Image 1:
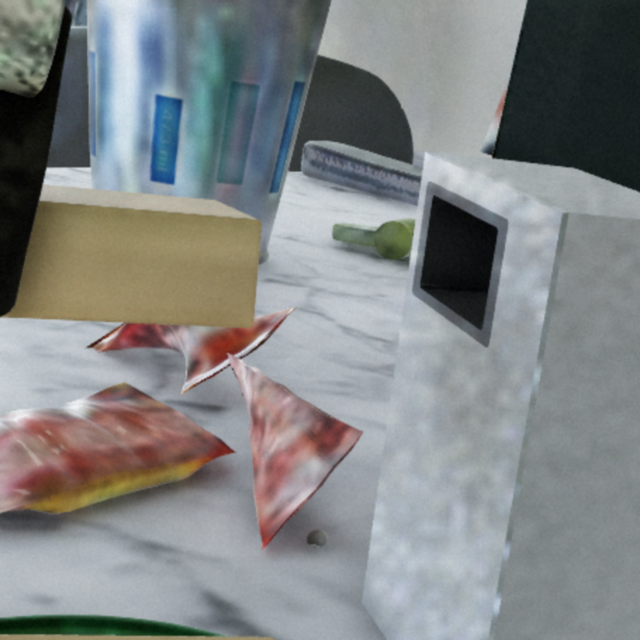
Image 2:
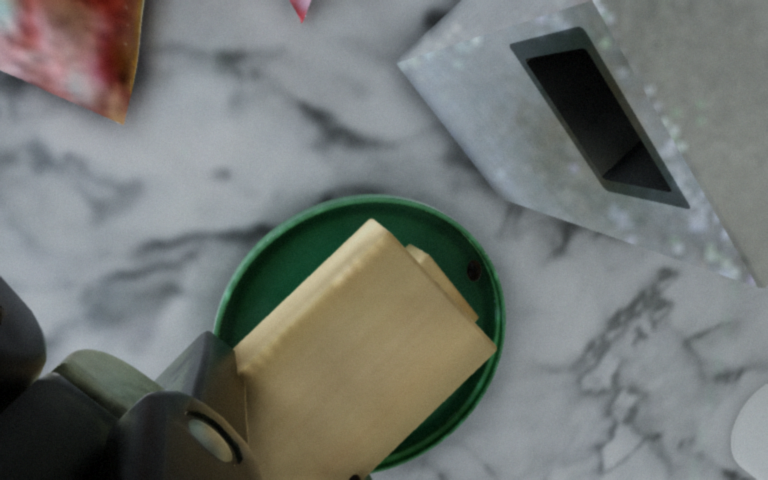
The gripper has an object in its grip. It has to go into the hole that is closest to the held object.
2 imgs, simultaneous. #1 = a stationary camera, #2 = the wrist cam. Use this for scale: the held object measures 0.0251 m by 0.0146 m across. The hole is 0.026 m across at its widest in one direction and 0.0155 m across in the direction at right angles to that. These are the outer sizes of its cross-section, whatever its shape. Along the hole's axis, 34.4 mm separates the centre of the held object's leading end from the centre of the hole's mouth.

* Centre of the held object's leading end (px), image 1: (235, 261)
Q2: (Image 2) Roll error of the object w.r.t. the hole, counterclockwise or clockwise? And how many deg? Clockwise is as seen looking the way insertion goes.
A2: Counterclockwise, 5 deg
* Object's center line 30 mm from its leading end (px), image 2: (293, 413)
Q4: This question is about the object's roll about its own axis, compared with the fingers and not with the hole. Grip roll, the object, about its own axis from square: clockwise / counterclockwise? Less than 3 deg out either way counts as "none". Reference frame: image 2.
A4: none
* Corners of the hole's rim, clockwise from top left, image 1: (432, 194), (498, 228), (481, 331), (419, 287)
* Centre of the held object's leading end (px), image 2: (432, 279)
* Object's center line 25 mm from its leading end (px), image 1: (46, 248)
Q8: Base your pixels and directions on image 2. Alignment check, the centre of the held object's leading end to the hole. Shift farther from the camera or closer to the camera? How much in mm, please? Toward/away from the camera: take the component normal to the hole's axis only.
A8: Closer, 2.8 mm
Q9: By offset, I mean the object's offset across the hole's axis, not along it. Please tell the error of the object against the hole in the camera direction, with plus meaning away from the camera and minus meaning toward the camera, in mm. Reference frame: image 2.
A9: +2.8 mm
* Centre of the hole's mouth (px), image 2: (596, 123)
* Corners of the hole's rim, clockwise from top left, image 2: (524, 59), (585, 47), (673, 192), (604, 179)
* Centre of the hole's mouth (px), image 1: (456, 259)
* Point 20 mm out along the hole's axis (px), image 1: (331, 250)
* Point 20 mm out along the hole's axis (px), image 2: (500, 213)
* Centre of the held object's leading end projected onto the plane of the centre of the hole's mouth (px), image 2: (591, 130)
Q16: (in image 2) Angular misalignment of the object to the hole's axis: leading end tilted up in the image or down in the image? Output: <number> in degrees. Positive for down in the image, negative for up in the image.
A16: -1
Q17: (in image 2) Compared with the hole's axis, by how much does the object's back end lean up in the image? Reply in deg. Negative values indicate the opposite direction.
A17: -1
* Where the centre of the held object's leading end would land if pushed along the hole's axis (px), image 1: (457, 276)
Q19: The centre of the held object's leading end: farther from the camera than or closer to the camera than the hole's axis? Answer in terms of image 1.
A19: Closer
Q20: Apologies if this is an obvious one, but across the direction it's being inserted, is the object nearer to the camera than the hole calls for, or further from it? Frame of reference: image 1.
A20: nearer
